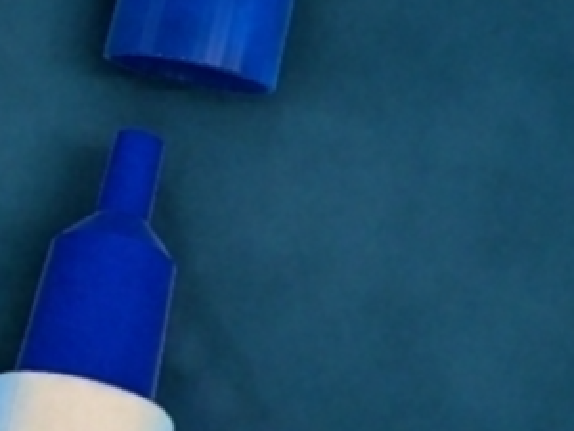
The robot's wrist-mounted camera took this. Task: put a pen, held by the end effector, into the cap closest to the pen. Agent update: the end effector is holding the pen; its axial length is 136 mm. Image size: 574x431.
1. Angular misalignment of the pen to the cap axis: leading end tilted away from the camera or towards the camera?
away
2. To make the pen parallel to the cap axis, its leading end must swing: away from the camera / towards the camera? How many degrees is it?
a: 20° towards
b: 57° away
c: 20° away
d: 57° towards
a
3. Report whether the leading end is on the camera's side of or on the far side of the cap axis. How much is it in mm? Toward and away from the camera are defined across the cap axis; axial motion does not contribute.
2.8 mm to the camera's side
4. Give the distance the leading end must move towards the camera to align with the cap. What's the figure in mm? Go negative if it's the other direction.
-2.8
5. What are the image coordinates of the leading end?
(139, 140)
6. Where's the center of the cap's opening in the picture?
(188, 74)
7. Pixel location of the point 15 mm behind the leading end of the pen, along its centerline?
(99, 315)
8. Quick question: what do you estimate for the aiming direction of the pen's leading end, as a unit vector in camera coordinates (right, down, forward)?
[0.22, -0.95, 0.24]
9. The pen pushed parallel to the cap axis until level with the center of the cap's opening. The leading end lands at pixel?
(156, 63)
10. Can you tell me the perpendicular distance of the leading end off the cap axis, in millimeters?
3.8
